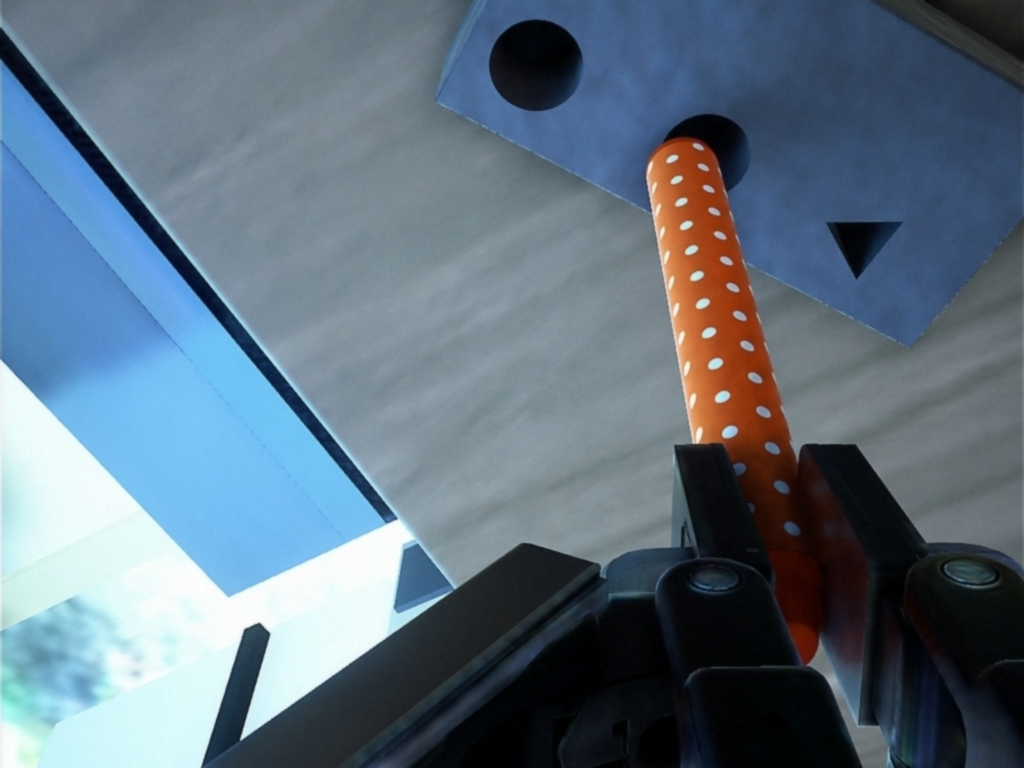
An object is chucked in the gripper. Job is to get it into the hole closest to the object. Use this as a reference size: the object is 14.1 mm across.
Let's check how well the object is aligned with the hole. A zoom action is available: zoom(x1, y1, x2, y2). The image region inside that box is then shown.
zoom(520, 70, 820, 370)
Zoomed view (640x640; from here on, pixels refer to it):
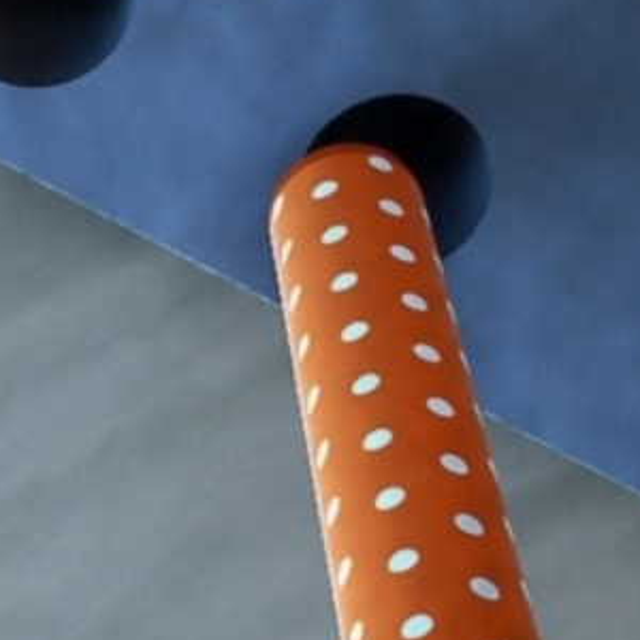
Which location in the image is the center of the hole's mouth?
(394, 186)
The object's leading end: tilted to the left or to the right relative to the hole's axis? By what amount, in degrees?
1 degree left
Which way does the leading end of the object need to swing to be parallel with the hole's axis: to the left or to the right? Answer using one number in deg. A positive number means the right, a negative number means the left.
1
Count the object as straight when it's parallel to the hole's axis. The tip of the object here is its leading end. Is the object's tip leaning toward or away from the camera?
It's leaning toward the camera.
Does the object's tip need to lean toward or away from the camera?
It needs to lean away from the camera.
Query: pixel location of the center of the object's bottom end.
(344, 207)
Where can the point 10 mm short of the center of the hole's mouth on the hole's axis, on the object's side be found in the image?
(403, 230)
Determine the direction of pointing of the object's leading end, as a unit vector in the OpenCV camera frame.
[-0.01, -0.65, 0.76]
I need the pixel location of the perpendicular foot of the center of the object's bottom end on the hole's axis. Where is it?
(400, 214)
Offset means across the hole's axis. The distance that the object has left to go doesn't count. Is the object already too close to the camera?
Yes
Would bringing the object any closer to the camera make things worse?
Yes
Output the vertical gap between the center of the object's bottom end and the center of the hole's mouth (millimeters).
6.4
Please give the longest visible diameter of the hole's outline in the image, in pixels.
197
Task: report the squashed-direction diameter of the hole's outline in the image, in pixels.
177
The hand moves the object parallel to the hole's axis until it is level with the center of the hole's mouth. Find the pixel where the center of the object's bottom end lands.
(339, 179)
